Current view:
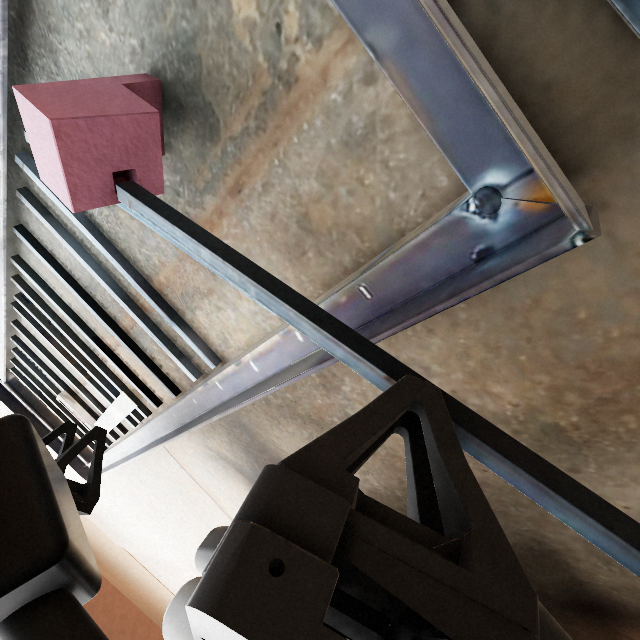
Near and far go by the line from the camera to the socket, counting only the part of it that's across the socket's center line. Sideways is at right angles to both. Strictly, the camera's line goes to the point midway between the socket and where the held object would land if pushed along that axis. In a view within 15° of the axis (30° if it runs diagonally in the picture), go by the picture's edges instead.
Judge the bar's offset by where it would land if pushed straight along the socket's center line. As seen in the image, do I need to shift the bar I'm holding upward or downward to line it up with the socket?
upward
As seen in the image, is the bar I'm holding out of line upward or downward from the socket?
downward
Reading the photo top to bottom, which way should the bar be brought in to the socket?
Toward the top
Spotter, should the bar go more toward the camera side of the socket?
No
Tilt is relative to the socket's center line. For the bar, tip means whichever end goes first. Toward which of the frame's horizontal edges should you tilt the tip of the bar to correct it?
Toward the top edge
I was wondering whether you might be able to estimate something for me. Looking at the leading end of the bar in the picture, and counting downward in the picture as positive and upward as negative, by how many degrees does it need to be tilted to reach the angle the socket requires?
-5°
